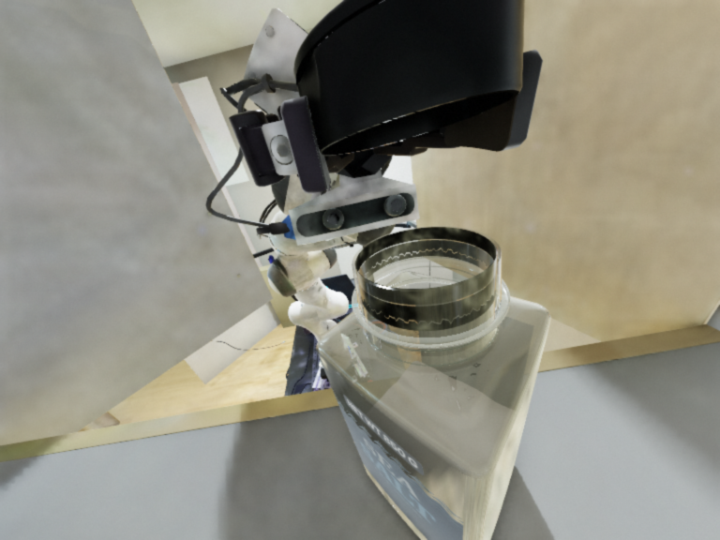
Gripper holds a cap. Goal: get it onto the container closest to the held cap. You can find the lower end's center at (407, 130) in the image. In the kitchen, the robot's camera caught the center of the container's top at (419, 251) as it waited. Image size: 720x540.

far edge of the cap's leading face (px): (408, 138)
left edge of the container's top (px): (352, 258)
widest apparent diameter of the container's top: 151 px
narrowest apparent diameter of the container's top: 65 px
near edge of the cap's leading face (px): (404, 114)
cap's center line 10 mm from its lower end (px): (401, 89)
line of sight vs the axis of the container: 64 degrees
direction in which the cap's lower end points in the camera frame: [0.24, 0.89, 0.38]
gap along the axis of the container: 37 mm
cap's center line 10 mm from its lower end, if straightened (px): (403, 88)

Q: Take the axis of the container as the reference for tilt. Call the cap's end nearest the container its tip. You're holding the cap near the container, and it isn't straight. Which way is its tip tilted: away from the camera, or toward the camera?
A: toward

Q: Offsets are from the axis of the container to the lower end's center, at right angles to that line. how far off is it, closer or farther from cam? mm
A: farther, 5 mm

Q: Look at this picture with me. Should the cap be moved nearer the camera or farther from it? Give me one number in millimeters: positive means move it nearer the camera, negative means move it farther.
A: +5 mm
